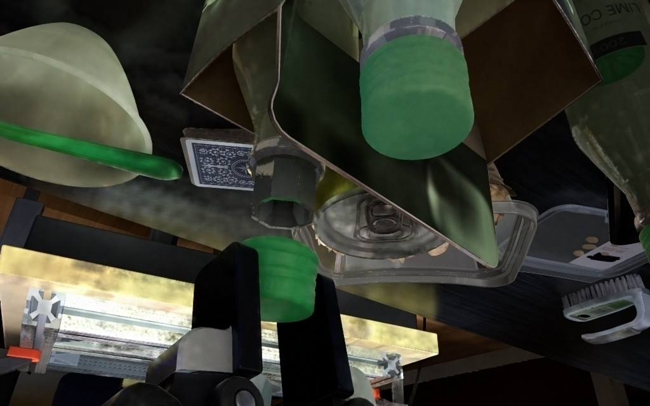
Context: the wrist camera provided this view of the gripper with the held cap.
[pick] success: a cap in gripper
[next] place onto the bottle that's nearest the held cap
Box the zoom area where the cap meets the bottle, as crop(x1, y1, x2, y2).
crop(190, 170, 350, 330)
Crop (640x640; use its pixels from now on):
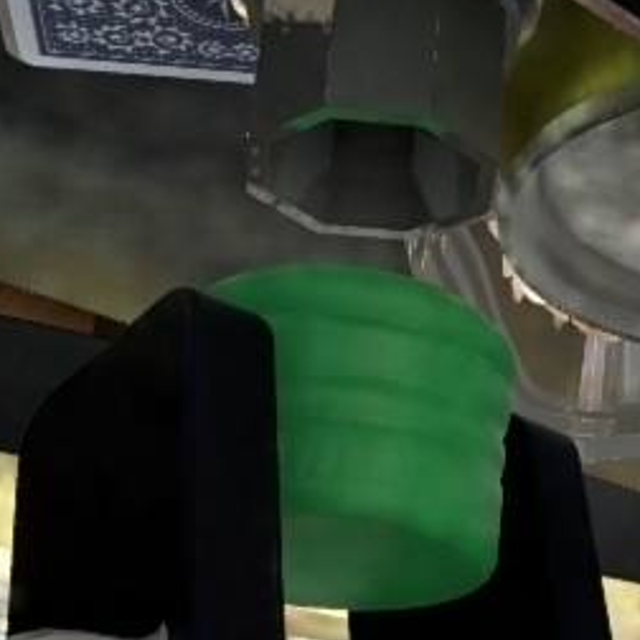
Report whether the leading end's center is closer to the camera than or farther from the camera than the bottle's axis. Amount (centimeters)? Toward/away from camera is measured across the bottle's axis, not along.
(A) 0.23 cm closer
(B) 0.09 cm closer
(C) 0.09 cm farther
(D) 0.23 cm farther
D
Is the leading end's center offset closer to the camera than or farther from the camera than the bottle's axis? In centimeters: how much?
farther, 0.23 cm
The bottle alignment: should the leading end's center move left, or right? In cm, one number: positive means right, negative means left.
0.08
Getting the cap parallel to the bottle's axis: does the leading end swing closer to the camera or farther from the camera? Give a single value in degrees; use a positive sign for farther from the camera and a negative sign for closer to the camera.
2
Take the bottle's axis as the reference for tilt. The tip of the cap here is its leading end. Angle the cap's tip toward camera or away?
away
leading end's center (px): (346,329)
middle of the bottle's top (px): (370,177)
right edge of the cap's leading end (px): (514,348)
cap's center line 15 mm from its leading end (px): (322,522)
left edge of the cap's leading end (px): (177,311)
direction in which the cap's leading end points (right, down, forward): [0.07, -0.87, 0.50]
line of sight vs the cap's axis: 67 degrees
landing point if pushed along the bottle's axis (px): (359,191)
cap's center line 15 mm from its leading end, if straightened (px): (329,519)
